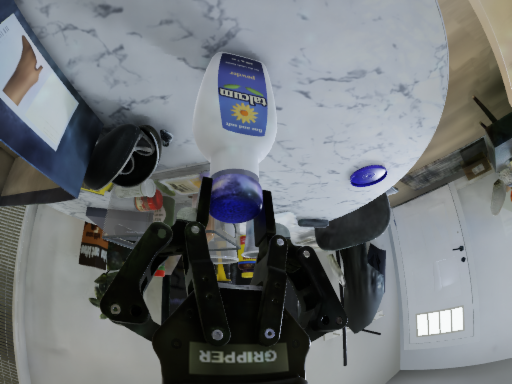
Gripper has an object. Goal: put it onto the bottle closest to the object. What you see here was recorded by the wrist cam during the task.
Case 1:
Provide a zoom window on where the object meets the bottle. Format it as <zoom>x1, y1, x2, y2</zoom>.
<zoom>190, 140, 290, 240</zoom>
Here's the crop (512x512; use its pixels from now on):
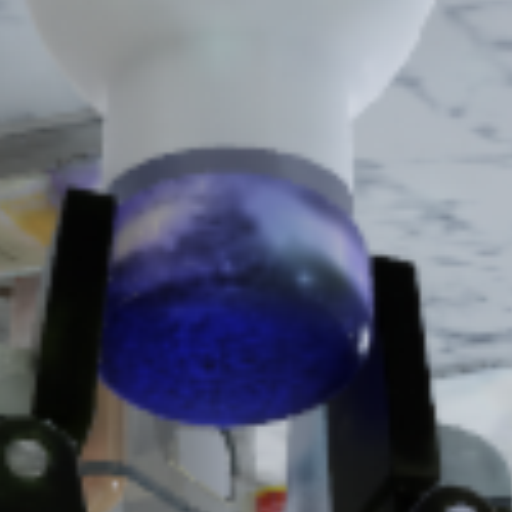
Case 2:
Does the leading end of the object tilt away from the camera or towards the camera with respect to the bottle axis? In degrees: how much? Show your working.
If it were straight, the object would be seen about 65° from end-on
It's seen about 51° from end-on
Its rear end leans 65 - 51 = 14° towards the camera, so its leading end points away from the camera
=> 14° away
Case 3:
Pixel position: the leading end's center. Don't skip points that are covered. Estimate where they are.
(228, 266)
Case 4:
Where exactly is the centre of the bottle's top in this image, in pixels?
(226, 213)
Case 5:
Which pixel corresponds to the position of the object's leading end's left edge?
(88, 264)
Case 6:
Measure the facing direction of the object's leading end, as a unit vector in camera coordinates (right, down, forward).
[-0.04, -0.78, 0.62]
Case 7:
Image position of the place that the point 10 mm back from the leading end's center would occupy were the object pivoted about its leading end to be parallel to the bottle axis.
(228, 331)
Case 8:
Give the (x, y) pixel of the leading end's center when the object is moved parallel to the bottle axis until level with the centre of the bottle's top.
(228, 223)
